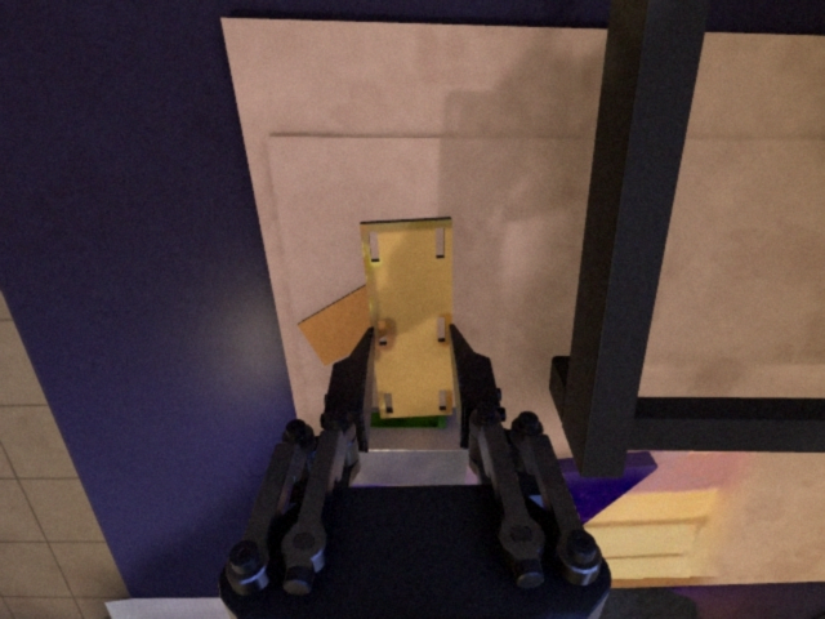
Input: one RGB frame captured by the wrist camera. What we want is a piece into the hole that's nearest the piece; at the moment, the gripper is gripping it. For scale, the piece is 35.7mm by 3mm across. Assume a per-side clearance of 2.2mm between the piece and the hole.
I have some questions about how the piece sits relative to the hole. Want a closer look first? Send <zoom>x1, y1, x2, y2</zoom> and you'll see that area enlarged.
<zoom>250, 140, 620, 510</zoom>
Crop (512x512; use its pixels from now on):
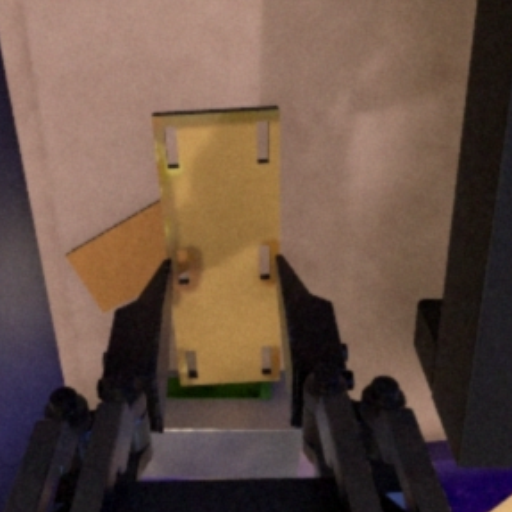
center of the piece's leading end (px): (230, 380)
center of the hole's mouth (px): (204, 388)
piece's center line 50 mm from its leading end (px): (223, 266)
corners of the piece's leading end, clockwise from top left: (180, 379), (279, 374), (279, 380), (180, 385)
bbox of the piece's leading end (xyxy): [180, 374, 279, 385]
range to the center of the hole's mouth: 25.5 cm
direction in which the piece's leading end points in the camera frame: [0.04, 0.84, 0.54]
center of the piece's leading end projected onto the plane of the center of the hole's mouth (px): (230, 384)

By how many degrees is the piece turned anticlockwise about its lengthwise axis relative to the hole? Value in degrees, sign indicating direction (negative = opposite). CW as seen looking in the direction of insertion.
+4.0

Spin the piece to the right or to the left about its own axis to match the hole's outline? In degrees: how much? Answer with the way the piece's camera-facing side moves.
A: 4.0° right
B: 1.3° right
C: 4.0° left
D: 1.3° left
C

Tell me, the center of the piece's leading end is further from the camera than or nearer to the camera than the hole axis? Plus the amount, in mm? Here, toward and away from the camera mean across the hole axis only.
0 mm

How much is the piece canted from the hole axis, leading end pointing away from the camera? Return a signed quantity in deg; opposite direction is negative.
-14.5

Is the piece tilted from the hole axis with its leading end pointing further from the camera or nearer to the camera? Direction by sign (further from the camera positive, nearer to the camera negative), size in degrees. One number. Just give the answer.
-14.5
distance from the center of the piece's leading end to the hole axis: 9 mm
